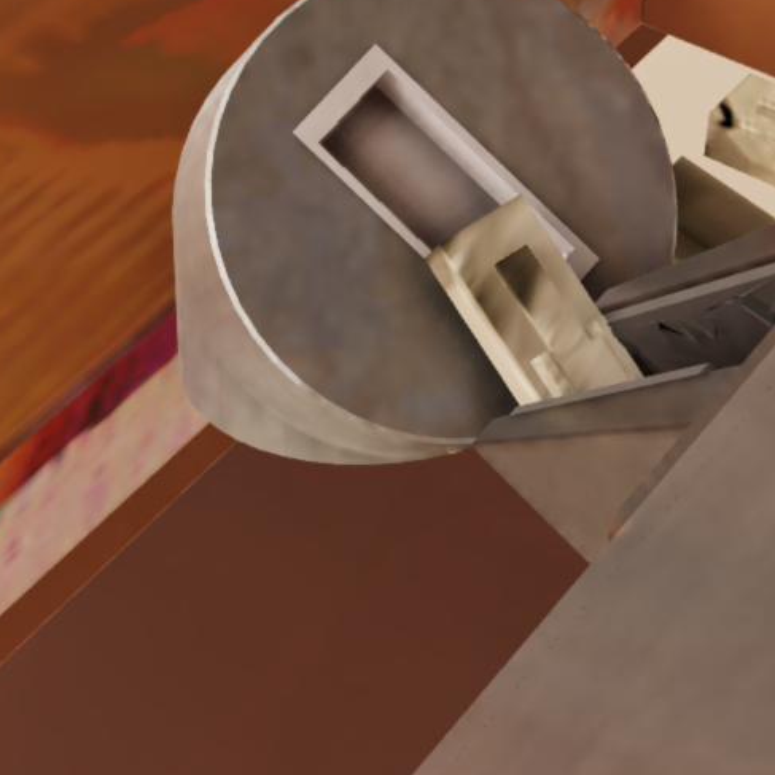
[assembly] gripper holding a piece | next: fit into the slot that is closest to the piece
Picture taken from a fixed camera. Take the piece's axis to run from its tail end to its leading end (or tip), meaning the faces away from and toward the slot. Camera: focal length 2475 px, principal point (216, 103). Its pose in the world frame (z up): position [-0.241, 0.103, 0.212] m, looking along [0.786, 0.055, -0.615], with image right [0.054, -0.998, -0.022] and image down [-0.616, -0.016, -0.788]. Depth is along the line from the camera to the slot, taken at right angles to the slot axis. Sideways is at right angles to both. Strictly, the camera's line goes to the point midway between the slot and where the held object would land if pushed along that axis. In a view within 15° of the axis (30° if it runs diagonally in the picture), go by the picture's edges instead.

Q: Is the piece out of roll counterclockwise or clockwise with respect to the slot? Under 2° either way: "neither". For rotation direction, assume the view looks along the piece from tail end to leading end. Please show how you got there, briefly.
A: Across its leading end, its midline runs from (464, 233) to (607, 452)
Matched to the slot, that would run from (439, 254) to (632, 430)
So it's rolled about 15° clockwise
=> clockwise

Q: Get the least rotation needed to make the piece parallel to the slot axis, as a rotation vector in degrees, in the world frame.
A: [4, -3, 2]

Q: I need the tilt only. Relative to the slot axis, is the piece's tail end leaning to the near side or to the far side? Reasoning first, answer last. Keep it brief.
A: Leading end at (535, 342)
10 mm back along its center line: (560, 324)
If it were straight, that would be at (566, 330)
The difference has a component of 3.0 px to the near side
At about 8.96 px/mm, that's 3.0 / 8.96 = 0.3 mm
Its tail end leans asin(0.3 / 10) = 2° that way, so its leading end points to the far side
=> near side

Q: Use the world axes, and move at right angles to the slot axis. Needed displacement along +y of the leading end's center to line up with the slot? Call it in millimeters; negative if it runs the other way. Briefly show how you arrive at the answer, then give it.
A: Move toward the bottom of the picture ≈ -18.6 mm, along [-0.61, -0.45, -0.65]
Move to the far side ≈ 0.6 mm, along [0.50, -0.86, 0.12]
y: -18.6 × -0.45 + 0.6 × -0.86 = 7.9 mm
=> 7.9

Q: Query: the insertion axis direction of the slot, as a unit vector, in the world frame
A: [0.61, 0.25, -0.75]

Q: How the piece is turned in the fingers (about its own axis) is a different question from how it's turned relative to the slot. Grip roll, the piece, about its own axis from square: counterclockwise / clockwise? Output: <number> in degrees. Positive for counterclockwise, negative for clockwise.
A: -15

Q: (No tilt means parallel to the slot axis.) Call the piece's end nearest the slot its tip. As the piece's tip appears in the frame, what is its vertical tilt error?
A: Tip tilted down

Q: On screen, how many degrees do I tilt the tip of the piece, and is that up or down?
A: 5°, up
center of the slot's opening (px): (447, 195)
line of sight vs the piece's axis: 19°
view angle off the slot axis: 20°
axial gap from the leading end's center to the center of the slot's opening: 6.5 mm
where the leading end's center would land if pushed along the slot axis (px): (516, 349)
